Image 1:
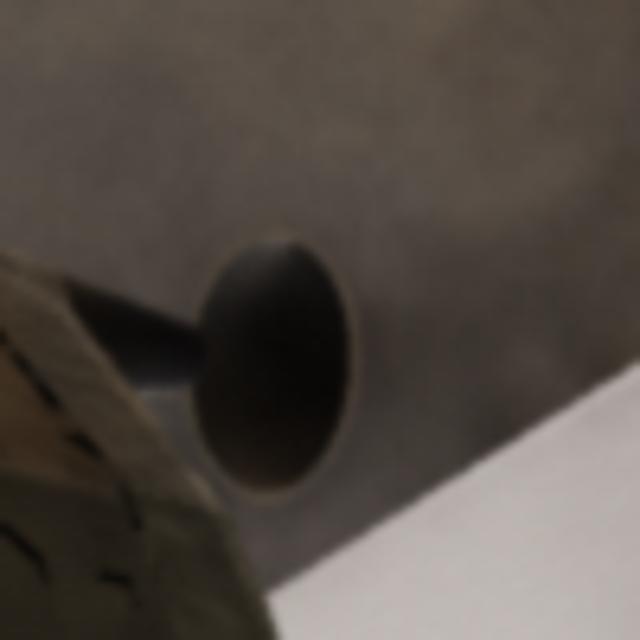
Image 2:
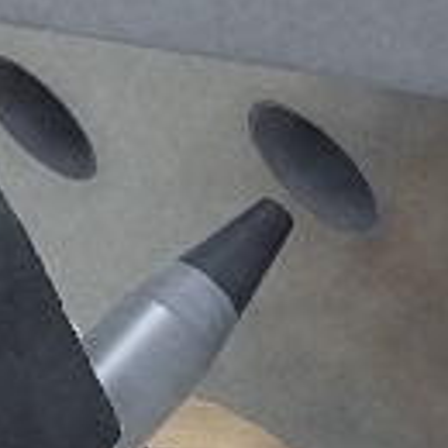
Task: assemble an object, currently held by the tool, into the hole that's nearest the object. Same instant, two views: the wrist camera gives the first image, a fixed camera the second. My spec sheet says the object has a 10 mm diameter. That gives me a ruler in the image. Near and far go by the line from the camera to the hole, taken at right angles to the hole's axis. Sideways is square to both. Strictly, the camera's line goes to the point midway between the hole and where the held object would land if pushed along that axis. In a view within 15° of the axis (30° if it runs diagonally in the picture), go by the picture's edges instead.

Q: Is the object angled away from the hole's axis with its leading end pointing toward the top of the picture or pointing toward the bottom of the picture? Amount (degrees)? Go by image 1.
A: down, 1.4 degrees
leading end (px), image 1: (186, 357)
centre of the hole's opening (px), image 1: (268, 363)
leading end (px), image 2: (277, 212)
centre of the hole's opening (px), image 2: (315, 169)
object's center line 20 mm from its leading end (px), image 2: (125, 377)
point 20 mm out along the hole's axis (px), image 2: (157, 325)
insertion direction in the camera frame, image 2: [0.67, -0.65, 0.36]
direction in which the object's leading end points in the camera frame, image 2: [0.64, -0.68, 0.35]
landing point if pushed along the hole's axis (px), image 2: (319, 171)
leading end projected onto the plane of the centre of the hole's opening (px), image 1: (262, 364)
